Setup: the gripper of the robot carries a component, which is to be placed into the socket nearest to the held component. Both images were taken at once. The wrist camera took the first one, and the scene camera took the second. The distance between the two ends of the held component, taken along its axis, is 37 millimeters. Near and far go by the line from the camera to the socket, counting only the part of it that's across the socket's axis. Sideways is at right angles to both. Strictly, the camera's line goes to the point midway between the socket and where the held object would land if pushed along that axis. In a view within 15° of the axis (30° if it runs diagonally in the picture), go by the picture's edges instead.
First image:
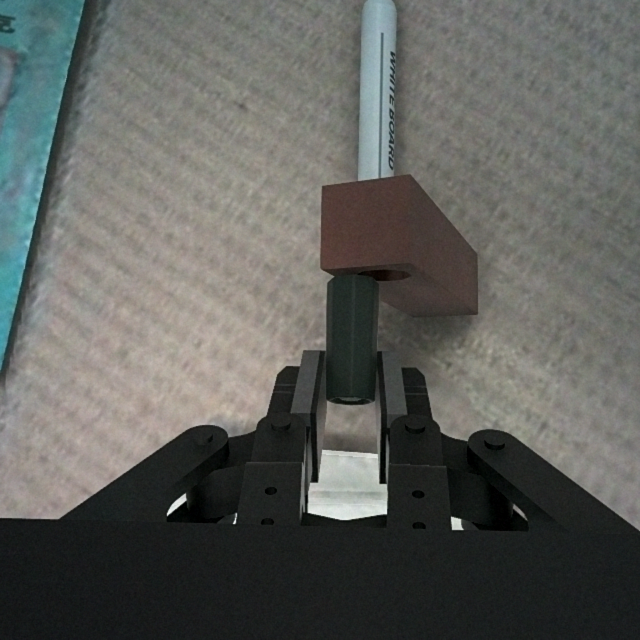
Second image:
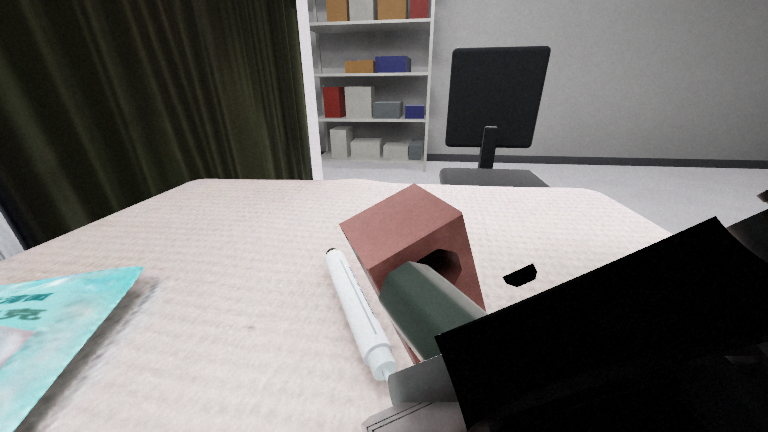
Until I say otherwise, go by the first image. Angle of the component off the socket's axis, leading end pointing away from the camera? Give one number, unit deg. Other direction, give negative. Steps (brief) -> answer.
If it were straight, the component would be seen about 78° from end-on
It's seen about 69° from end-on
Its back end leans 78 - 69 = 9° nearer to the camera, so its leading end points further from the camera
=> 9
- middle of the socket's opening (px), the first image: (383, 275)
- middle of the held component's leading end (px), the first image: (353, 283)
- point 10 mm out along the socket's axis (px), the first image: (383, 307)
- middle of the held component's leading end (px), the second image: (408, 290)
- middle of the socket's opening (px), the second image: (435, 276)
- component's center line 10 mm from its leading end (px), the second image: (428, 312)
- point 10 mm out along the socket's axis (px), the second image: (457, 300)
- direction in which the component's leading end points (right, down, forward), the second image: [-0.37, -0.23, 0.90]
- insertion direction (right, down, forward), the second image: [-0.39, -0.38, 0.84]
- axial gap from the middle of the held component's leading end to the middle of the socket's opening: 2.5 mm
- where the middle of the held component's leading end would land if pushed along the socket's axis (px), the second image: (403, 284)
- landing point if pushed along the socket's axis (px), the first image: (353, 275)
